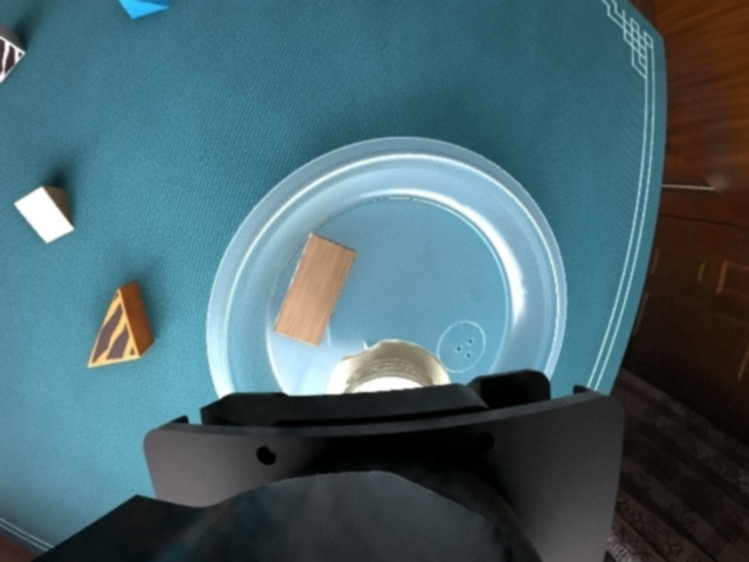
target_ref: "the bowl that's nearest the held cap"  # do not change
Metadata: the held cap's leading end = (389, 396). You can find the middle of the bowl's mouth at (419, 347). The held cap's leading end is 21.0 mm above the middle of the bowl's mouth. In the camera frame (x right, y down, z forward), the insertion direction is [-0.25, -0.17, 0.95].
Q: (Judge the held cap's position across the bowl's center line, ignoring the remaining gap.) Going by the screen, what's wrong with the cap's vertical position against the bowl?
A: It's low
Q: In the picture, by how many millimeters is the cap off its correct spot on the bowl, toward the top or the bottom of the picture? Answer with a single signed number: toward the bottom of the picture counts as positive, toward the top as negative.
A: +16.4 mm
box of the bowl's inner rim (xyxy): [226, 157, 557, 489]
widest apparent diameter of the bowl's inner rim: 348 px
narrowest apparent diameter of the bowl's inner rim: 314 px
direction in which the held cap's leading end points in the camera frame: [0.02, -0.21, 0.98]
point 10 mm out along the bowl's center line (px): (425, 354)
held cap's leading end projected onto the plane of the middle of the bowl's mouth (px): (378, 378)
